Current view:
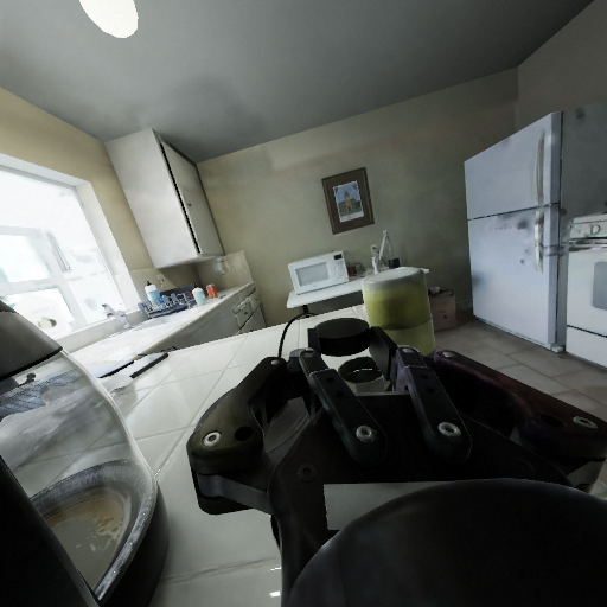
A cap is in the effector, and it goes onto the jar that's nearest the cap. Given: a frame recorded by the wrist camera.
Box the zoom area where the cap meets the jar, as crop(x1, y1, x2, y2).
crop(300, 290, 420, 410)
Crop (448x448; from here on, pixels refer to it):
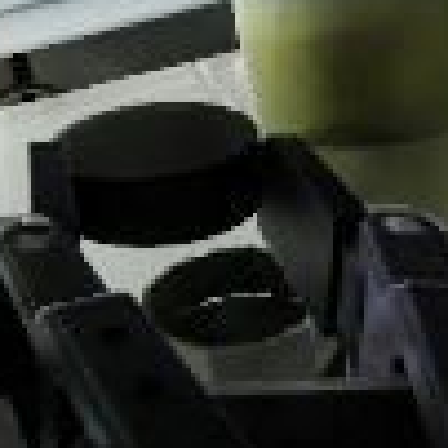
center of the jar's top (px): [231, 293]
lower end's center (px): [157, 198]
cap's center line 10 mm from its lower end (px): [151, 155]
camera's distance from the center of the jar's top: 18.3 cm
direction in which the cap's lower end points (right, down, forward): [0.17, 0.96, 0.24]
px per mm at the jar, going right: 4.9
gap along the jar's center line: 2.01 cm
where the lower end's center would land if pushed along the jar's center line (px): [176, 281]
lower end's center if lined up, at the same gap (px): [212, 205]
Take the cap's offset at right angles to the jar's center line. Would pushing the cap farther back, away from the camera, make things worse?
Yes
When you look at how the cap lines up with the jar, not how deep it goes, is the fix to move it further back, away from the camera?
No
